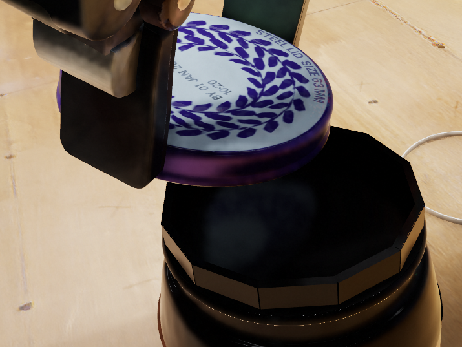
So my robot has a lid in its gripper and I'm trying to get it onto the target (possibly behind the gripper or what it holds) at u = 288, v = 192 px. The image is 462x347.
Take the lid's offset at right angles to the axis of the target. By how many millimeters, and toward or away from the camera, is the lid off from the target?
23.1 mm away from the camera.
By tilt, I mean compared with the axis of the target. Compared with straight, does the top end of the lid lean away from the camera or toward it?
toward
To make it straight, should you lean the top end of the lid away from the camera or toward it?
away
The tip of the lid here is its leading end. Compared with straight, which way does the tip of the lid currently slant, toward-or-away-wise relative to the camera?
Away from the camera
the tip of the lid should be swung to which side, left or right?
right
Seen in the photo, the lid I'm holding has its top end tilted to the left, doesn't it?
No
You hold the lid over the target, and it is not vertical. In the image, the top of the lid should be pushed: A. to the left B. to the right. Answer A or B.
A
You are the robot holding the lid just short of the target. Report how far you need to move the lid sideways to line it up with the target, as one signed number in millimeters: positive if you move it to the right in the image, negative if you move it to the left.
+19.3 mm
